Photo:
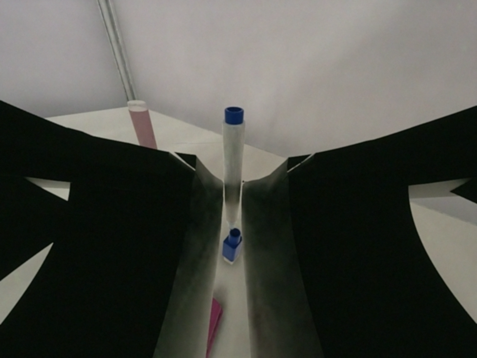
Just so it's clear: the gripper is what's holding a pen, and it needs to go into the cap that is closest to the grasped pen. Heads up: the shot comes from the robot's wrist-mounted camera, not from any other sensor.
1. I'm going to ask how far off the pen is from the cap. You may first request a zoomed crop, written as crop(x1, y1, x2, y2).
crop(160, 180, 260, 280)
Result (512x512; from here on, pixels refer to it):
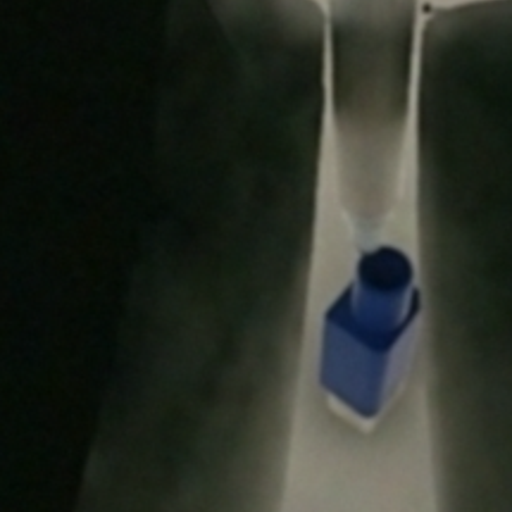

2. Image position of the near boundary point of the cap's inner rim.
(382, 291)

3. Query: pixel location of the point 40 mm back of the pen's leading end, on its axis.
(371, 66)

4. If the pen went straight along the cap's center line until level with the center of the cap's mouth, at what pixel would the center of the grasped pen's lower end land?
(364, 269)

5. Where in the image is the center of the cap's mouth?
(385, 269)

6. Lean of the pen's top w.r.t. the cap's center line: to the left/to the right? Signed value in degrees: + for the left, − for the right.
+3

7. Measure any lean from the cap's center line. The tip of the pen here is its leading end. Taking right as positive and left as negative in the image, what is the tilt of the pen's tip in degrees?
3°

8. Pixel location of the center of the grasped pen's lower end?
(367, 249)

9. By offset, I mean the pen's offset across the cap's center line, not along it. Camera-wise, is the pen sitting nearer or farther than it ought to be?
nearer

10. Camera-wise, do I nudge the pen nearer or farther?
farther

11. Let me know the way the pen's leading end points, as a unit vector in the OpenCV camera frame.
[-0.04, 0.74, 0.67]

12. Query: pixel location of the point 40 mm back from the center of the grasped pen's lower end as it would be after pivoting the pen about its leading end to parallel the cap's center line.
(393, 49)

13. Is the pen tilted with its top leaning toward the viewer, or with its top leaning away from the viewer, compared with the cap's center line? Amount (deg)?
toward, 5°

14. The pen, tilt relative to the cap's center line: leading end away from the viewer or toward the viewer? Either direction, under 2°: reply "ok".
away
